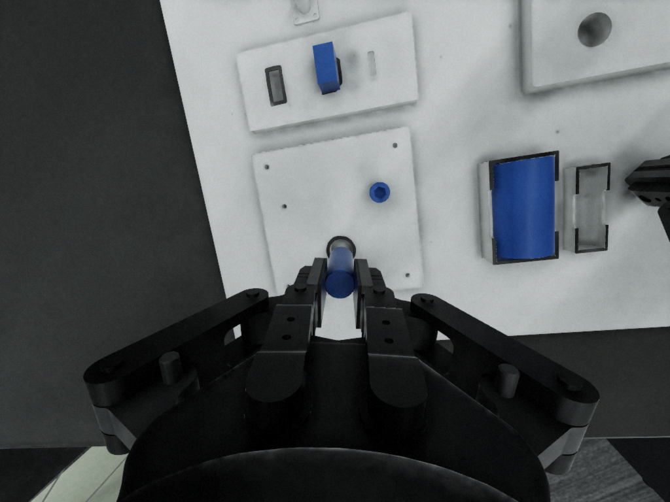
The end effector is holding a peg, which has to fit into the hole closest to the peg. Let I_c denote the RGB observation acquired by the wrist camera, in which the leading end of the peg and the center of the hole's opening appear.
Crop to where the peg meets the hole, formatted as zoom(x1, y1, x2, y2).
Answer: zoom(300, 200, 400, 300)
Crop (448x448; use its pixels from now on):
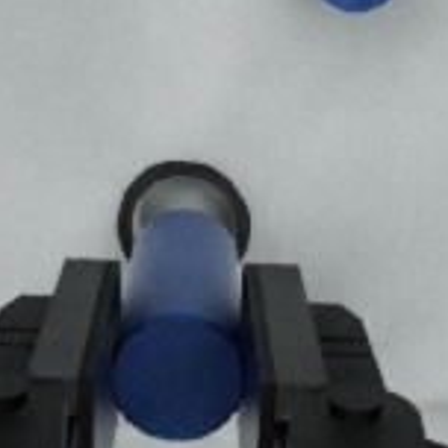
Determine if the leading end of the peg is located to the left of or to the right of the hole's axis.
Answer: right
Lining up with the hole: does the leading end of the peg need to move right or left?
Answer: left
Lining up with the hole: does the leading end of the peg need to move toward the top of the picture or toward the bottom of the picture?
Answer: up
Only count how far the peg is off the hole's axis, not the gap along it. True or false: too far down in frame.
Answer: True
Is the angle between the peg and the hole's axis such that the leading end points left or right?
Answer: left
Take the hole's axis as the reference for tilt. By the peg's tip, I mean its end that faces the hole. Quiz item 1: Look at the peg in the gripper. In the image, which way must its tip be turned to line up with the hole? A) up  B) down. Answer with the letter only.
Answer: B
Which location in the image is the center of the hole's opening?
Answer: (183, 227)
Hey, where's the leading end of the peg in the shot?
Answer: (184, 259)
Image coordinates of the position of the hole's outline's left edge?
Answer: (131, 225)
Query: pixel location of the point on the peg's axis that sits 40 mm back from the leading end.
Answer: (178, 347)
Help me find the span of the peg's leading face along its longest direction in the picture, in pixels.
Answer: 105 px
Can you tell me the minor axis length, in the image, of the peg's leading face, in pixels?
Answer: 100 px
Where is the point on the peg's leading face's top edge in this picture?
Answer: (184, 208)
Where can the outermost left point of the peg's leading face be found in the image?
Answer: (131, 259)
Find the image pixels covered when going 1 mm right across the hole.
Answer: 6.1
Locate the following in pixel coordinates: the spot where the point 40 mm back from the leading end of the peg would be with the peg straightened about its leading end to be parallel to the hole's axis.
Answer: (147, 332)
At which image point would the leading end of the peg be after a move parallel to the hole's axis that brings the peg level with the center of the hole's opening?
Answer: (193, 241)
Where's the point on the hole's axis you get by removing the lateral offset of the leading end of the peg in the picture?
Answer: (174, 243)
